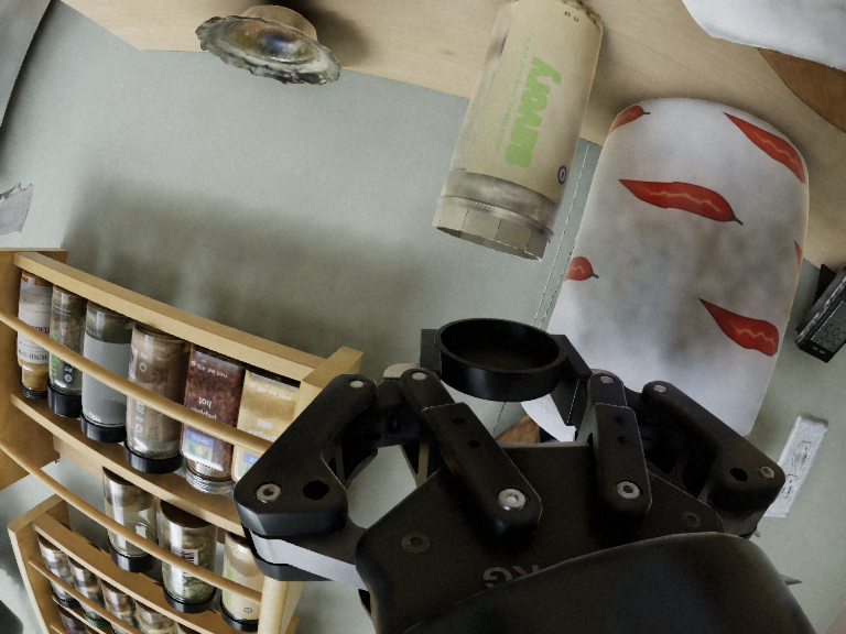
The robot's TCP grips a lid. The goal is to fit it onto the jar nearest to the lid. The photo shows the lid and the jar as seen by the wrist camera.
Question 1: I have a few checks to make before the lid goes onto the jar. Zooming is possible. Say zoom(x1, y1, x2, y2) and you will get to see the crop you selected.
zoom(370, 120, 710, 460)
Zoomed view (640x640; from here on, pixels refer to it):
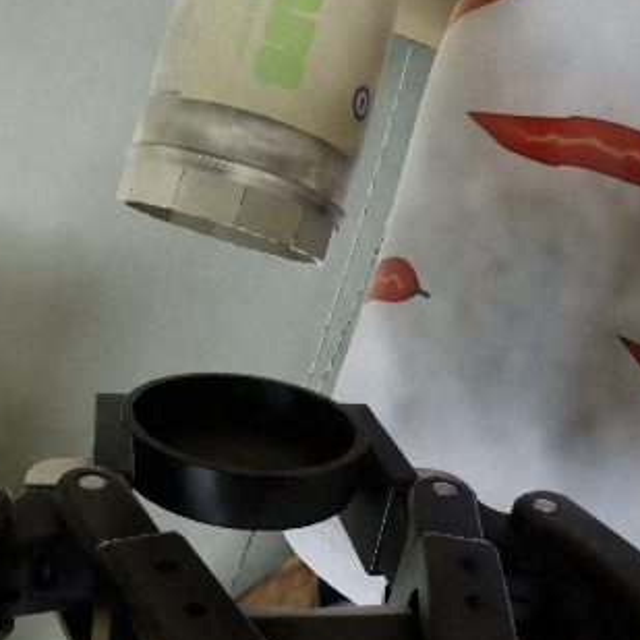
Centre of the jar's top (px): (221, 232)
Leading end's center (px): (245, 416)
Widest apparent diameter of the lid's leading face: 248 px
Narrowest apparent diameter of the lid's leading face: 100 px
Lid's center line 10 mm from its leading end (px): (238, 461)
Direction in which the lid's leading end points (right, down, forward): [0.06, -0.93, -0.35]
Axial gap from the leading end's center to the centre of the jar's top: 34 mm
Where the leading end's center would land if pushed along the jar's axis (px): (296, 256)
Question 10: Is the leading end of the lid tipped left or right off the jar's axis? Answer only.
Left
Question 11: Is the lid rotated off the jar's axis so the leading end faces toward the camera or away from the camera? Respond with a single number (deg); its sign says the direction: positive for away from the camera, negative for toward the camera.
-15
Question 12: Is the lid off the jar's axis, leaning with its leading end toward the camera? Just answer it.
Yes
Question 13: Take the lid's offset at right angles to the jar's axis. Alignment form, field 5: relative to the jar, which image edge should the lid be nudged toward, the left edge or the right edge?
Left edge
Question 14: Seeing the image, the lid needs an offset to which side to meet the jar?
The left
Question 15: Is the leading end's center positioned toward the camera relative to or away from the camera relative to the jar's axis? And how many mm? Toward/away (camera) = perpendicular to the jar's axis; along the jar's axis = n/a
Can't tell exactly from this view: probably between 17 mm toward and 2 mm away. A closer look or another angle would help.
